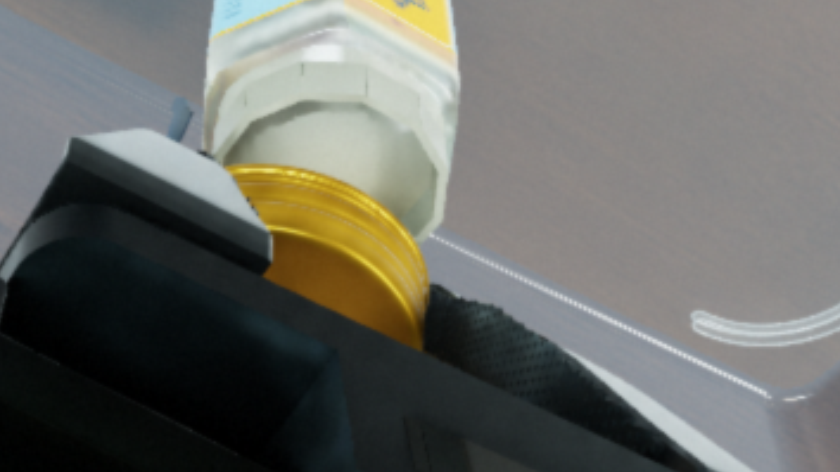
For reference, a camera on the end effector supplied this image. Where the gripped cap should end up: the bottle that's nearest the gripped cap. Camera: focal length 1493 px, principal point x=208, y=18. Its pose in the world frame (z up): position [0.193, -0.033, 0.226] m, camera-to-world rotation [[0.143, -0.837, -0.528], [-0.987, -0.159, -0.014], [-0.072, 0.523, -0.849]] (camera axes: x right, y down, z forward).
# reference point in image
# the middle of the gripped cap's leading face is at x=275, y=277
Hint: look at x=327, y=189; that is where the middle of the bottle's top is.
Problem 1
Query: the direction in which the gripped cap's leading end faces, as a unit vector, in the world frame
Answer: [0.08, -0.07, -0.99]
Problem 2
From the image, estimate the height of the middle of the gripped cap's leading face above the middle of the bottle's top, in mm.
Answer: 21.3 mm
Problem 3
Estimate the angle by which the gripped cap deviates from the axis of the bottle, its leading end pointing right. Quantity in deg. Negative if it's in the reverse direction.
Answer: 5
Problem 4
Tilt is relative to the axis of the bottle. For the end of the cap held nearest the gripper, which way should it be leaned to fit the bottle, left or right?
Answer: right
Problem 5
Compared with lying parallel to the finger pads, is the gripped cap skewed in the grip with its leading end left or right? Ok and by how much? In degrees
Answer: Unclear from this view: probably between 54° left and 26° right. A closer look or another angle would help.
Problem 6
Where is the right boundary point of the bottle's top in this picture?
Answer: x=448, y=194
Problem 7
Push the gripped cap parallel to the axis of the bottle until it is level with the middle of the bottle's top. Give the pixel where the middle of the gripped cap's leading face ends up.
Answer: x=280, y=180
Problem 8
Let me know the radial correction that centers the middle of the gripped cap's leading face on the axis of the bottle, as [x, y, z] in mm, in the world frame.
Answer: [-0.4, -7.1, 0.0]
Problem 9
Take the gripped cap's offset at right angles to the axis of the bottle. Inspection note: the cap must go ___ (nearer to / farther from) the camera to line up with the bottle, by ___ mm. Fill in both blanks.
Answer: Farther from, 1.4 mm
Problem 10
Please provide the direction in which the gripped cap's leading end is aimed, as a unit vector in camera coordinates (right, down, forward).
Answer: [0.15, -0.58, 0.80]
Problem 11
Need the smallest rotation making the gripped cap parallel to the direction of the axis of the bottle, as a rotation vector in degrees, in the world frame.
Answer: [4, 5, 0]
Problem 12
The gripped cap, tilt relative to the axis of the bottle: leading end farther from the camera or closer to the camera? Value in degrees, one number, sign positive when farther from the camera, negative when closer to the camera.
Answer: -4
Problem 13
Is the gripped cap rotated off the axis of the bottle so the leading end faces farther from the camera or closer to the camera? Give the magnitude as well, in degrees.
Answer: closer, 4°
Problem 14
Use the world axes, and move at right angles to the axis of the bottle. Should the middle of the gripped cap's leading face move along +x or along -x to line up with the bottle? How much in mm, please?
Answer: -x, 0.4 mm
